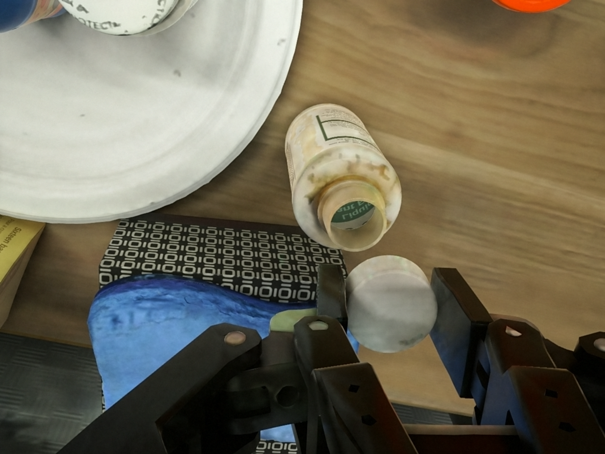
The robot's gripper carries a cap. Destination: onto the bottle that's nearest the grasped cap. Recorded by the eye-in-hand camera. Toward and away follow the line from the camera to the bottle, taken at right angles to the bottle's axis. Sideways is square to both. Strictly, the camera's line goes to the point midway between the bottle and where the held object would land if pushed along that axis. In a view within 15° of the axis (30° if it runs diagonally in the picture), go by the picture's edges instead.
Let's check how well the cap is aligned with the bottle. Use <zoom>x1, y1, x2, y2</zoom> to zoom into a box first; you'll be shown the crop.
<zoom>280, 170, 480, 370</zoom>
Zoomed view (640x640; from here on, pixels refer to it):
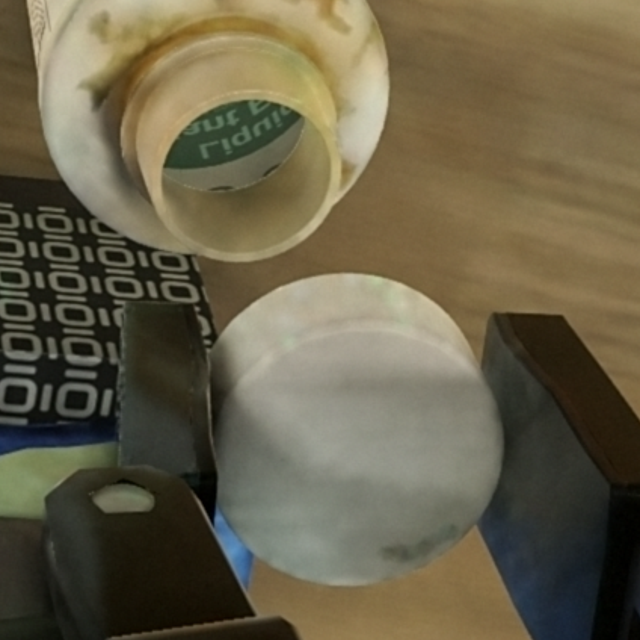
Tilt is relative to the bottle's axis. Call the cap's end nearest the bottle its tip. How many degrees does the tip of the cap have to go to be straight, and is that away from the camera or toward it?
9°, toward the camera
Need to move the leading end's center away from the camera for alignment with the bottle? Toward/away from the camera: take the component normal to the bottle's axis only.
no
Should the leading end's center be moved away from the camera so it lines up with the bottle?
no
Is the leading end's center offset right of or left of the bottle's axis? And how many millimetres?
0 mm
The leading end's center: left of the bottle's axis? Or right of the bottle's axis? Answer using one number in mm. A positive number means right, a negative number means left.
0
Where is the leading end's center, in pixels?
(336, 405)
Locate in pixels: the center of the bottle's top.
(246, 178)
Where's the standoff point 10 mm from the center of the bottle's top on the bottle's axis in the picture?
(262, 221)
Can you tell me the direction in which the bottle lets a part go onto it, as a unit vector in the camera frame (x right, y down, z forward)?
[-0.08, -0.45, 0.89]
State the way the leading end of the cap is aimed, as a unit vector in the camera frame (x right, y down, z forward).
[-0.02, -0.32, 0.95]
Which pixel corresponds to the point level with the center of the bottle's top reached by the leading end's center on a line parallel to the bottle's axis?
(273, 238)
